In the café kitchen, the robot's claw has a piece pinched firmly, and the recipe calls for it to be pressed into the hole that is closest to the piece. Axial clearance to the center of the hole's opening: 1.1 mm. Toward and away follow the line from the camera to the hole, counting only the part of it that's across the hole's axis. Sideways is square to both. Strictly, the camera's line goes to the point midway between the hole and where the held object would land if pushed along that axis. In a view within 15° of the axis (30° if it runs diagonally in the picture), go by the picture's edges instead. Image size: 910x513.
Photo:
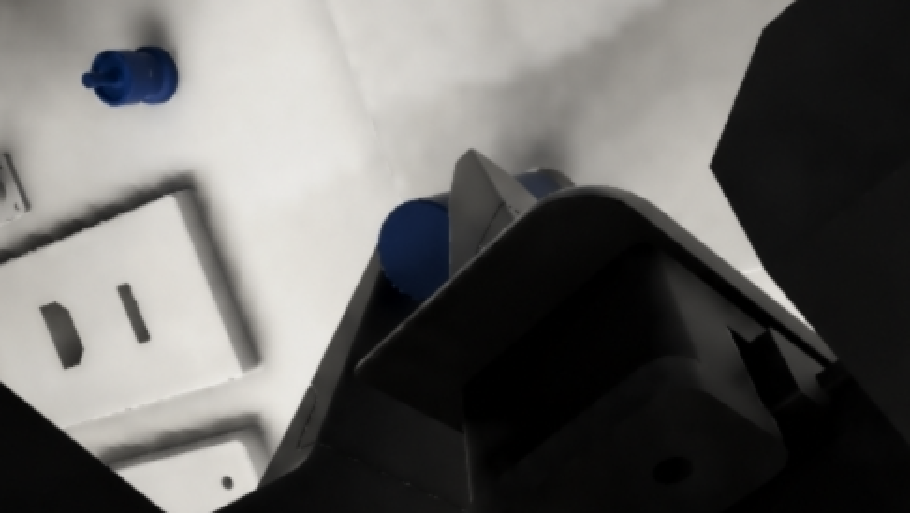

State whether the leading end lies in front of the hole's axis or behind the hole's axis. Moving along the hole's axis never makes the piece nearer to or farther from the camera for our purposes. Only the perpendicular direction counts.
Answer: behind
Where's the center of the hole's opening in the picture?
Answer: (544, 208)
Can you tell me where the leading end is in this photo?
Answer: (533, 210)
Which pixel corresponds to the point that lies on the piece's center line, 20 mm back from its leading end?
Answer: (495, 224)
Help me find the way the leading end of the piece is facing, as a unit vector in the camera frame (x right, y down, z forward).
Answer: [0.36, -0.11, 0.93]
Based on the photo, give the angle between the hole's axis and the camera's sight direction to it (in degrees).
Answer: 23
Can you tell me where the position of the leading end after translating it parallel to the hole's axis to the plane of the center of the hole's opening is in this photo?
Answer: (535, 209)
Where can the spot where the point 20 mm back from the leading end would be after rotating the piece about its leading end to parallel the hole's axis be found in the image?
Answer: (496, 231)
